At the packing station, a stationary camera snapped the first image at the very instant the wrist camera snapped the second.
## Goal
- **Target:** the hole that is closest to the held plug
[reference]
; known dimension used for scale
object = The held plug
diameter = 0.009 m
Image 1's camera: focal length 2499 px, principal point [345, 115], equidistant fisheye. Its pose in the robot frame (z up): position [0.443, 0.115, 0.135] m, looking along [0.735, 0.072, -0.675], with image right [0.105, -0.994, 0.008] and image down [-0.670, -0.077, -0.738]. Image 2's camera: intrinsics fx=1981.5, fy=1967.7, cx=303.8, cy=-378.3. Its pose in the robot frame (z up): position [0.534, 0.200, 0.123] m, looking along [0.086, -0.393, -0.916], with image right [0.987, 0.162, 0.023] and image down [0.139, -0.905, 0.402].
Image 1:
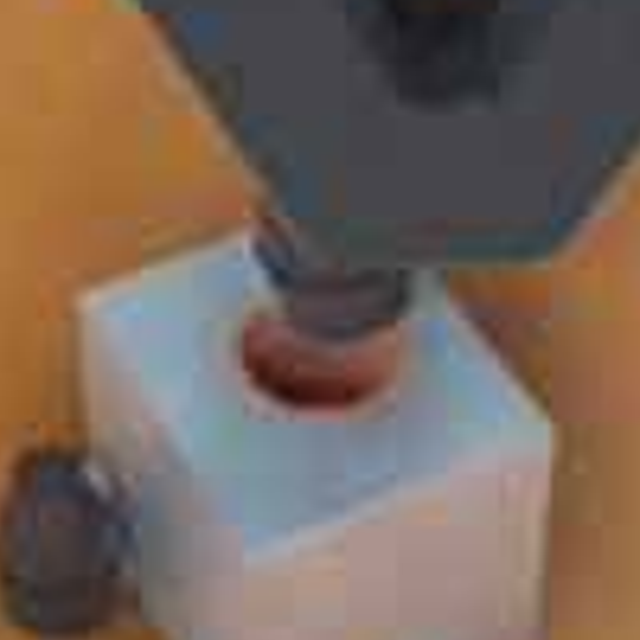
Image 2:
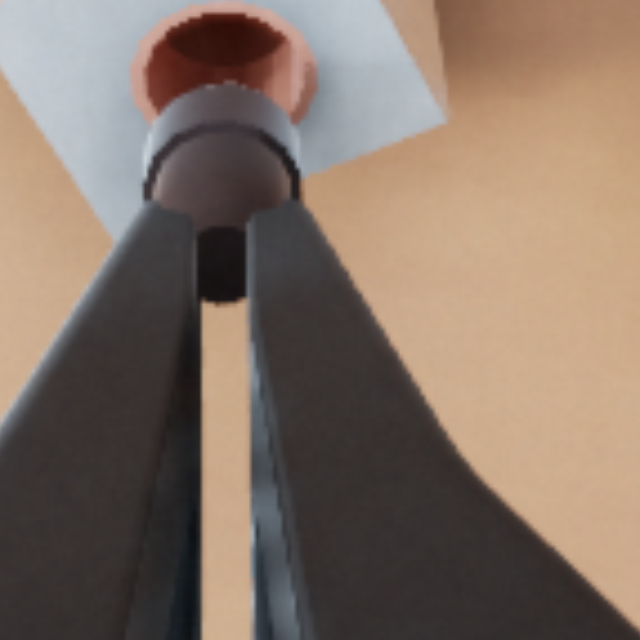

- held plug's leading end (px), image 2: [223, 143]
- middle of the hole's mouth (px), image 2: [223, 78]
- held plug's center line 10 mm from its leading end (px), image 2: [222, 235]
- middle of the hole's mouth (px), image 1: [319, 349]
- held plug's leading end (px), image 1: [346, 301]
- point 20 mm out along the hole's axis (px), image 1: [320, 103]
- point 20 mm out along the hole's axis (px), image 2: [218, 313]
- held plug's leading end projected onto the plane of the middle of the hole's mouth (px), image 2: [224, 100]
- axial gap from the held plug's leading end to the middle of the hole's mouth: 4 mm

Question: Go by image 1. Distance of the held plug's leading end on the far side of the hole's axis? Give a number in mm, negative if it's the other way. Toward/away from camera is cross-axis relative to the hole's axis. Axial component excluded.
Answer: 0
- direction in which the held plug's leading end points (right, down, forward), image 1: [0.16, 0.73, 0.67]

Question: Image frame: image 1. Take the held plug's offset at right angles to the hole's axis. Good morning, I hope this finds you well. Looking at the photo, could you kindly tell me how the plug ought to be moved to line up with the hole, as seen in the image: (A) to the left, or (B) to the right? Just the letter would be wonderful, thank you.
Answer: A

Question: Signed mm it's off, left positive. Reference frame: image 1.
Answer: -2 mm
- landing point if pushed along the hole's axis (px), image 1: [346, 348]
